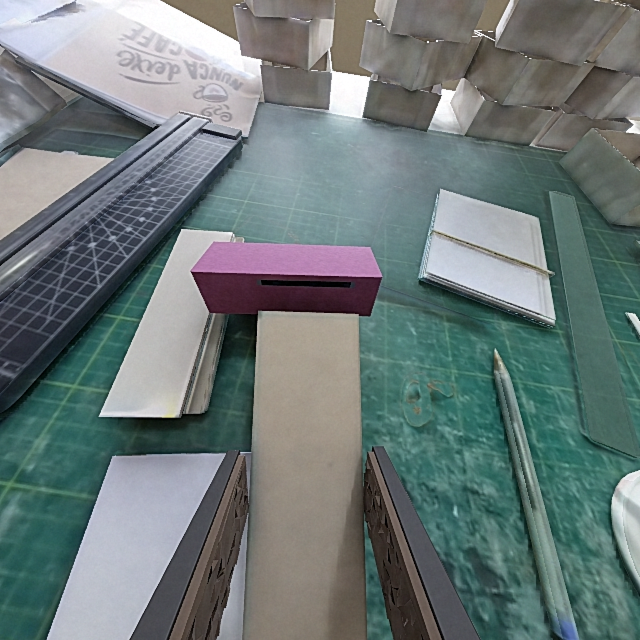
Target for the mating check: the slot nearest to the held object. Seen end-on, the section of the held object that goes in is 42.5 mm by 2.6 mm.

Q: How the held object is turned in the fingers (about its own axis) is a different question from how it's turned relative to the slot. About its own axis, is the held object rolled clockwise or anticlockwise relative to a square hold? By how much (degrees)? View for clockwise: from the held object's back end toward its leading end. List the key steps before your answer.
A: Across its leading end, its midline runs from [258, 311] to [357, 311]
Square in the fingers, that would run from [258, 310] to [357, 312]
So it's rolled about 1° anticlockwise
Answer: 1° anticlockwise

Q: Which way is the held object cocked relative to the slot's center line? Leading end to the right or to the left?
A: Left

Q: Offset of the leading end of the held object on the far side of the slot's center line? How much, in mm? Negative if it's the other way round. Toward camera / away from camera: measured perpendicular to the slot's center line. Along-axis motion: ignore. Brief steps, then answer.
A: Leading end at [308, 311], slot at [306, 283]
Gap along the axis ≈ 17.9 mm
Pushed straight in, it lands at [309, 286]
Its miss has a component of 2.9 px further from the camera
Scale that way ≈ 1.69 px/mm
Offset = 2.9 / 1.69 = 1.7 mm
Answer: 1.7

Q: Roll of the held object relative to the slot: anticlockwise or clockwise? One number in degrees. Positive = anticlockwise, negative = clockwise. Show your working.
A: Across its leading end, its midline runs from [258, 311] to [357, 311]
Matched to the slot, that would run from [258, 311] to [357, 312]
So it's rolled about 1° anticlockwise
Answer: 1

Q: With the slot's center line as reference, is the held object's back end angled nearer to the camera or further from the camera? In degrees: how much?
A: 34° further

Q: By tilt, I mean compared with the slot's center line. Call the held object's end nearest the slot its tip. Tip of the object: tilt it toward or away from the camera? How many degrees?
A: Away, 34°

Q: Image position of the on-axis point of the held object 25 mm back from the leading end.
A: [308, 371]

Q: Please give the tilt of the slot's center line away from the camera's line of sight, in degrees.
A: 35

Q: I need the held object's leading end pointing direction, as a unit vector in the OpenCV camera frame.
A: [0.00, -0.98, 0.18]

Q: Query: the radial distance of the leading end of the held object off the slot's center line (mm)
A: 2.3
